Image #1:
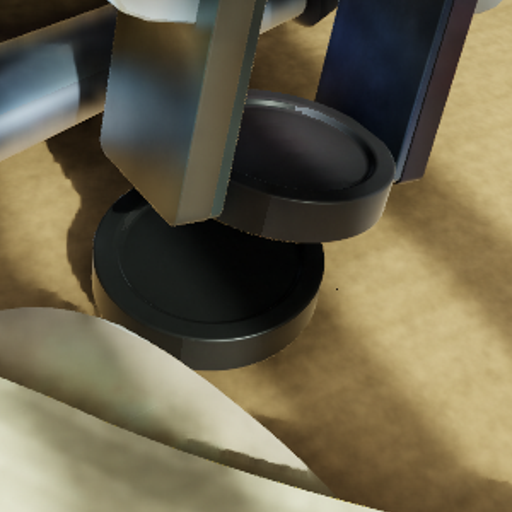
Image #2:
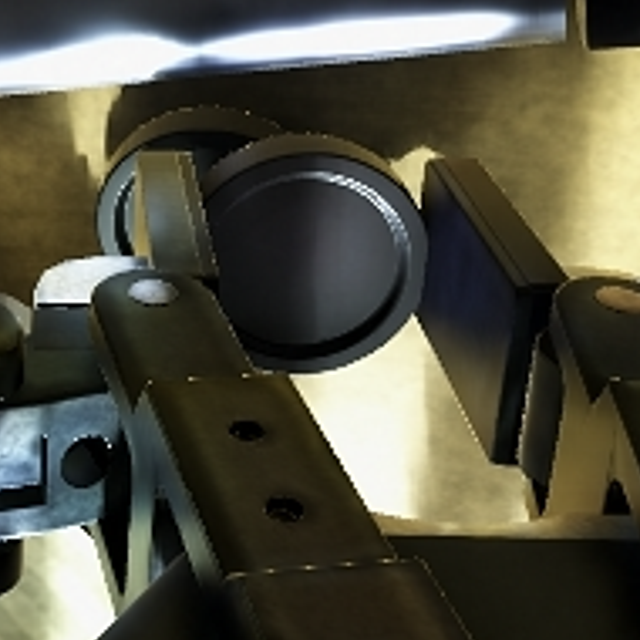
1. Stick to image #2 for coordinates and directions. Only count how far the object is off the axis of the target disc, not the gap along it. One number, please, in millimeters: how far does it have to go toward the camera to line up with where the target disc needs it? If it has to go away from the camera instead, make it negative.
-3.4 mm

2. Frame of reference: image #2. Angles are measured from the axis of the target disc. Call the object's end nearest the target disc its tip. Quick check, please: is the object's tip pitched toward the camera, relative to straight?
No

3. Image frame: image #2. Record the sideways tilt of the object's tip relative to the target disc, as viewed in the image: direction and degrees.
Left, 11°

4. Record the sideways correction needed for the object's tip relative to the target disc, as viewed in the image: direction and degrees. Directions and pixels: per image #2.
Right, 11°

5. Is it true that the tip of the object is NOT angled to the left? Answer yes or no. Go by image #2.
no

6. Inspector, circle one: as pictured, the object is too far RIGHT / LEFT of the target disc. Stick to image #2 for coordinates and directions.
Right

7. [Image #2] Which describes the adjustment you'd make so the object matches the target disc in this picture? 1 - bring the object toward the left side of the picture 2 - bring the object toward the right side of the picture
1

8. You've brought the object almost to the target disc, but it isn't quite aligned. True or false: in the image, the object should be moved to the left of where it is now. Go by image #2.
True
